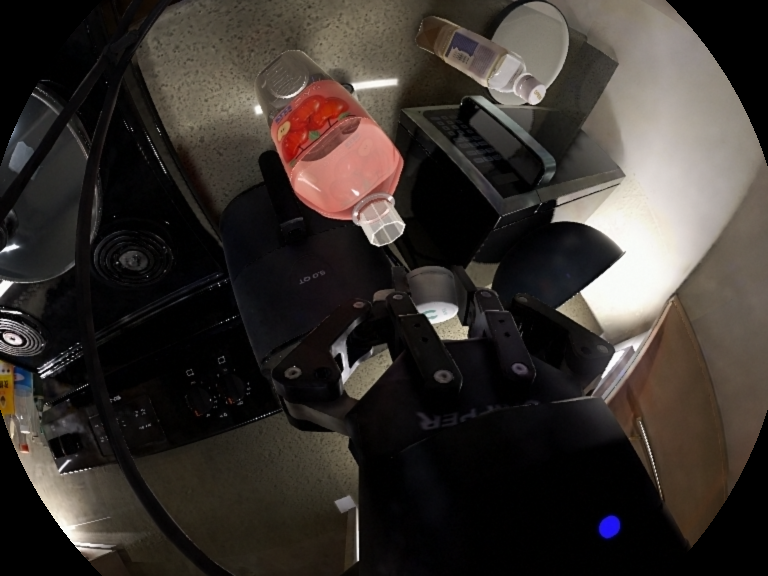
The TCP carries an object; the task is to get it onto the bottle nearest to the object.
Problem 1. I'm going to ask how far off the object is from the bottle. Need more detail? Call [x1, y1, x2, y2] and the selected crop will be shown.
[330, 200, 500, 370]
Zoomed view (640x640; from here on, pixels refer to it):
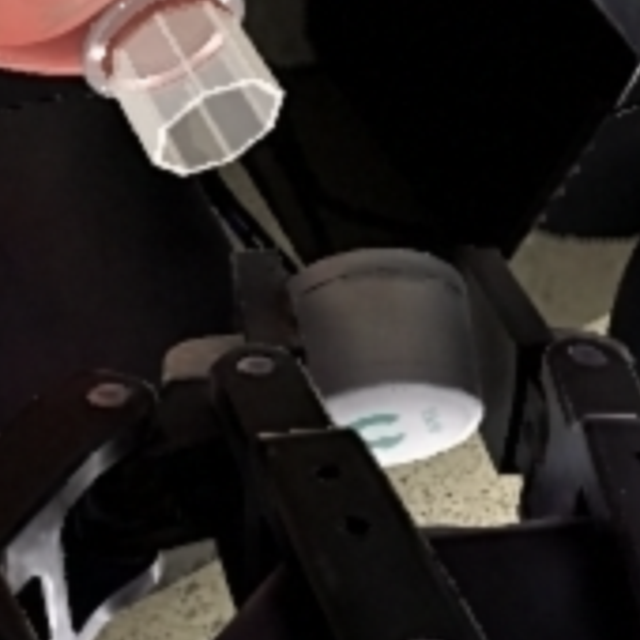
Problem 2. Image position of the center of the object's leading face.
[370, 301]
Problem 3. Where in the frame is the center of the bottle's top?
[218, 128]
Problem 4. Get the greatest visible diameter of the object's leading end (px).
191
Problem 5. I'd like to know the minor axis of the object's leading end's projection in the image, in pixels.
102
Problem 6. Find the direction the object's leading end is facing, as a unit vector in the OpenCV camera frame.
[-0.04, -0.86, 0.51]
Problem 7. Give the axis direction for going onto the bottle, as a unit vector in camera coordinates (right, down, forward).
[-0.44, -0.83, 0.34]
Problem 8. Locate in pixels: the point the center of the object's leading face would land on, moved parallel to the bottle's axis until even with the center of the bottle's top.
[253, 111]
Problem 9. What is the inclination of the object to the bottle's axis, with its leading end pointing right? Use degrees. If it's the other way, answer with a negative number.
20
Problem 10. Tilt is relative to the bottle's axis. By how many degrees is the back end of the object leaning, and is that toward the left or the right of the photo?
20°, toward the left.
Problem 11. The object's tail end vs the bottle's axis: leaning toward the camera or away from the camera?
toward
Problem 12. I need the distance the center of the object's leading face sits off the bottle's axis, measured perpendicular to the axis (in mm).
6.9
